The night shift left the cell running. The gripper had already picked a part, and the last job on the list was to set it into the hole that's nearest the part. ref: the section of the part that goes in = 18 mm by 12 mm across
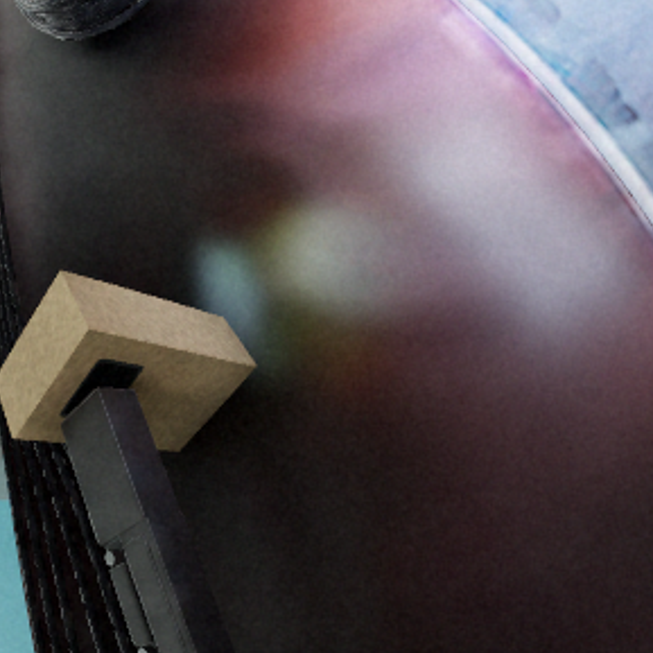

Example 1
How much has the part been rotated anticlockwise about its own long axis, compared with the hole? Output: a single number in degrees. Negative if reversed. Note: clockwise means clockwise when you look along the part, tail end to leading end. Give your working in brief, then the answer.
Across its leading end, its midline runs from (76, 405) to (115, 406)
Matched to the hole, that would run from (76, 404) to (114, 406)
So it's rolled about 2° anticlockwise
So: +2

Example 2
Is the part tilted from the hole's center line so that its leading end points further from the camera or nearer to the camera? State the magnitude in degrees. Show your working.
If it were straight, the part would be seen about 55° from end-on
It's seen about 66° from end-on
Its tail end leans 66 - 55 = 11° further from the camera, so its leading end points nearer to the camera
So: 11 degrees nearer

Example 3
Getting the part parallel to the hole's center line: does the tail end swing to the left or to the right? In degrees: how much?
5 degrees right

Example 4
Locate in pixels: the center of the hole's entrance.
(101, 391)

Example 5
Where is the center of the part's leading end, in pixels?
(96, 405)

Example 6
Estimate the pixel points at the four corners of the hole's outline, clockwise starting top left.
(99, 361), (140, 369), (102, 418), (62, 413)

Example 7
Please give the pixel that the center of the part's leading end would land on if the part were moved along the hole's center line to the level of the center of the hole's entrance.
(91, 395)
